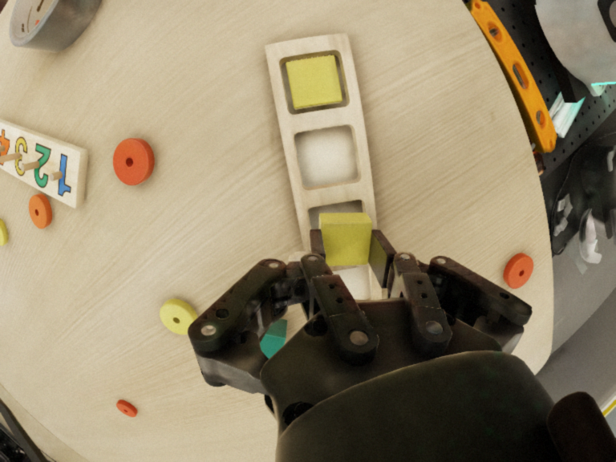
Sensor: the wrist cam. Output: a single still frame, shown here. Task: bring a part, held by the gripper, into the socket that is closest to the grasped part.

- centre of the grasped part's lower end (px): [341, 233]
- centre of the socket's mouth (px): [339, 230]
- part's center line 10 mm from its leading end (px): [344, 240]
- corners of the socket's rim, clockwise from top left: [306, 208], [364, 198], [369, 251], [315, 260]
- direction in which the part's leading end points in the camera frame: [-0.05, -0.41, 0.91]
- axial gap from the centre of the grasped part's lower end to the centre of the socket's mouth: 5 mm
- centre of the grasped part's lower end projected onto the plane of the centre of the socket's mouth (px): [341, 231]
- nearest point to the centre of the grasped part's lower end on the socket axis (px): [340, 233]
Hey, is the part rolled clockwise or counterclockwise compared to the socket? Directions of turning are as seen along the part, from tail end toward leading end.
clockwise
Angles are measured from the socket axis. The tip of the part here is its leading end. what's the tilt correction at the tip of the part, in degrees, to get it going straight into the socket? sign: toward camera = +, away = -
-4°
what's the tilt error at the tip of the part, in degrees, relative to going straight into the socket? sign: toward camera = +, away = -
+4°
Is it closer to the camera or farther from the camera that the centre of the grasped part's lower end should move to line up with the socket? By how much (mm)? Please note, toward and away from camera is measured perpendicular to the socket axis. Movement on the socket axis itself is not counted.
1 mm closer
